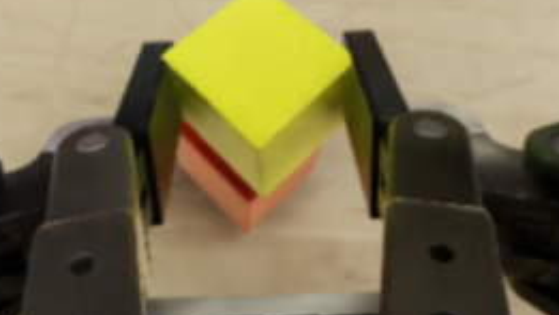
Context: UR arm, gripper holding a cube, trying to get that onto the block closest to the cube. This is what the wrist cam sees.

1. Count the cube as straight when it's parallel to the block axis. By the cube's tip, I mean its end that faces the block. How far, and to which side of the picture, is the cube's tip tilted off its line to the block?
5° to the right

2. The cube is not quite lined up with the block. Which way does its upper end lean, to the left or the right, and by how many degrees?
To the left, 5°

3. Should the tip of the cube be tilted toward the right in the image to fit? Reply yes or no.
no

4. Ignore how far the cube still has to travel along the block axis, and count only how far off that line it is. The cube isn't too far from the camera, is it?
No, it isn't.

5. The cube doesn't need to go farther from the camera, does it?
Yes, it does.

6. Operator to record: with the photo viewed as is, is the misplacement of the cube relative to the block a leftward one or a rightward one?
Rightward

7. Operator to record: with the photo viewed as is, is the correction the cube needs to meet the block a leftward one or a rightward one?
Leftward

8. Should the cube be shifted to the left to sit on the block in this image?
Yes
